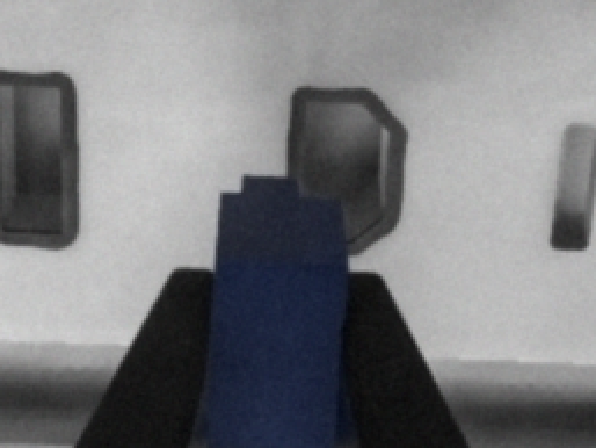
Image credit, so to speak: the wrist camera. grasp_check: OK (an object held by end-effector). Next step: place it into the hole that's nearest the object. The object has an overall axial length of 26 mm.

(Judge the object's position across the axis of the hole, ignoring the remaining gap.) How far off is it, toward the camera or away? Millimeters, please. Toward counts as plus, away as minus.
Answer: -2 mm
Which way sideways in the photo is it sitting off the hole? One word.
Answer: left
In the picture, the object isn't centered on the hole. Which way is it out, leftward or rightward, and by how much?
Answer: Leftward, 8 mm
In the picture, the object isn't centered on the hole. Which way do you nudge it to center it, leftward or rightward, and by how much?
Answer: Rightward, 8 mm
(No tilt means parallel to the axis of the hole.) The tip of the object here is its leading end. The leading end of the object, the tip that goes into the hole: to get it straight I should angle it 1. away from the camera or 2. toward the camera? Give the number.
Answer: 2
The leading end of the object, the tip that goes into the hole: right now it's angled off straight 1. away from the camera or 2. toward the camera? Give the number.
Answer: 1
